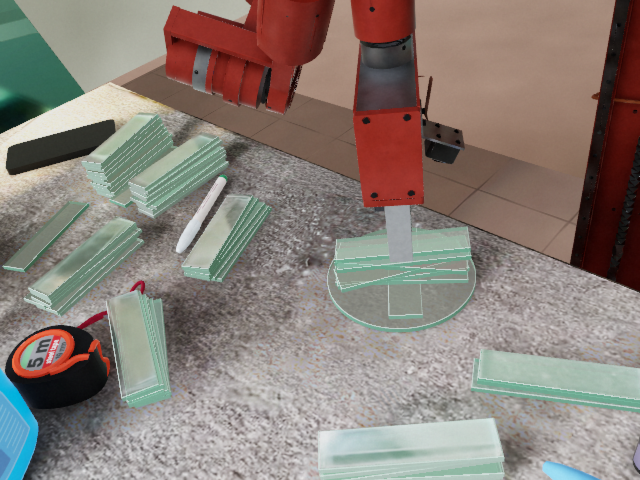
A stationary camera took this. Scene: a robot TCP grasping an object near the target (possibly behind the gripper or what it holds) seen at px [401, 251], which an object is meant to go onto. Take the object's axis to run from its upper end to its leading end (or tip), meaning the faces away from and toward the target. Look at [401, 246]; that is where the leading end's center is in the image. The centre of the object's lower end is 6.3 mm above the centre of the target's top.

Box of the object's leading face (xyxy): [335, 230, 470, 263]
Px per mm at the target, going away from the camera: 0.7
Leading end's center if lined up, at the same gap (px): [401, 246]
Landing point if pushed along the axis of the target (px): [401, 252]
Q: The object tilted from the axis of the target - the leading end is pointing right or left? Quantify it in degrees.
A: 4° right
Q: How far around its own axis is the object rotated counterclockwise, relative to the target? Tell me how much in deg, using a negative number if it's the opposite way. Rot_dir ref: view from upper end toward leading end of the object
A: -6
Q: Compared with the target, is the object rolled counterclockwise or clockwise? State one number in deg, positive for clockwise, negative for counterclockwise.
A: 6
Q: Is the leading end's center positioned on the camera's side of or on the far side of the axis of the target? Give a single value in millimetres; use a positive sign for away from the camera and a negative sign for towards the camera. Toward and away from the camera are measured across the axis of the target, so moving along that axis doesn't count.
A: 0
